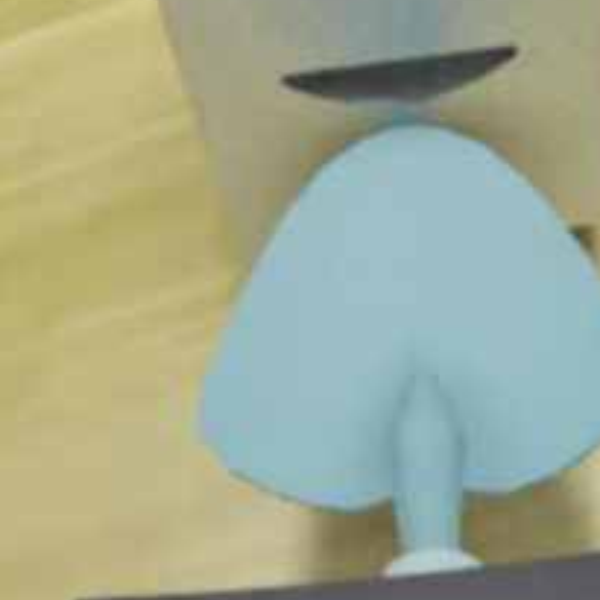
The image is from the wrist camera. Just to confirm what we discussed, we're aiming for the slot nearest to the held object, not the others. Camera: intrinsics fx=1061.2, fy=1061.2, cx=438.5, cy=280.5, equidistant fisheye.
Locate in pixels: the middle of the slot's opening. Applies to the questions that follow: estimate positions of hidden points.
(401, 82)
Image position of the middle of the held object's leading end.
(402, 129)
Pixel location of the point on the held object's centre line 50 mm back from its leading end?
(416, 308)
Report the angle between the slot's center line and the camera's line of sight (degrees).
35°
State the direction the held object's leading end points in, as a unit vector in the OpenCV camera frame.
[-0.07, -0.73, 0.68]
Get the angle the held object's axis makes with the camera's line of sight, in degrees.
39°
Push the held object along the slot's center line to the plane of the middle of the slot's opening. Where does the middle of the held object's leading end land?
(402, 129)
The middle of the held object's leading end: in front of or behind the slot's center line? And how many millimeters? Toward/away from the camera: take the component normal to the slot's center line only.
Behind, 12 mm
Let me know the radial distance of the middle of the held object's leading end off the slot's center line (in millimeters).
12 mm
